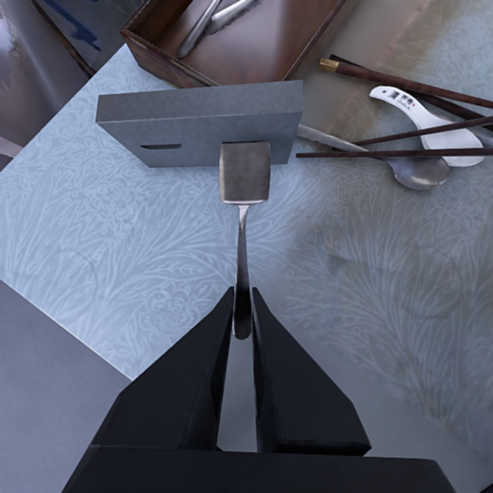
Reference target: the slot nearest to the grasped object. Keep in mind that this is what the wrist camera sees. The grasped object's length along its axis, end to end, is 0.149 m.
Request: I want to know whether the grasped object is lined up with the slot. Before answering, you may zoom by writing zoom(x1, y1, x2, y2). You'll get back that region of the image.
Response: zoom(120, 30, 420, 330)
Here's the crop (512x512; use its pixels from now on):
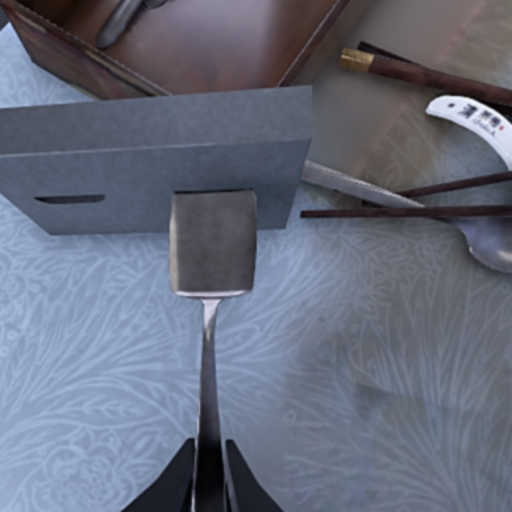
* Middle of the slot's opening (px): (213, 194)
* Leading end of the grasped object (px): (213, 192)
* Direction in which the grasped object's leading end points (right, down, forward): [0.01, -0.99, 0.10]
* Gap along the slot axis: 13.0 mm
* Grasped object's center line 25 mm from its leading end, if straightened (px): (211, 244)
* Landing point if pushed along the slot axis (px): (214, 166)
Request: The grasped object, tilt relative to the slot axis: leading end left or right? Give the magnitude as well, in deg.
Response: 1 degree left
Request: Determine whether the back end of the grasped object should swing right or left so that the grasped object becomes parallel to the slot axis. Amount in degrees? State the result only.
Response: 1 degree left
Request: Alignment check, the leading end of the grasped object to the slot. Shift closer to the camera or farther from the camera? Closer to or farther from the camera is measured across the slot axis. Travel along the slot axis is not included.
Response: Farther
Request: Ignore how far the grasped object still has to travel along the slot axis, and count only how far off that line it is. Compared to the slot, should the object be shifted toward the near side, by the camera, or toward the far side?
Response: Toward the far side, 16.3 mm.
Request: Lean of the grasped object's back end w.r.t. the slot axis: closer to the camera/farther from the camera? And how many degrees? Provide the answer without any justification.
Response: 1 degree closer
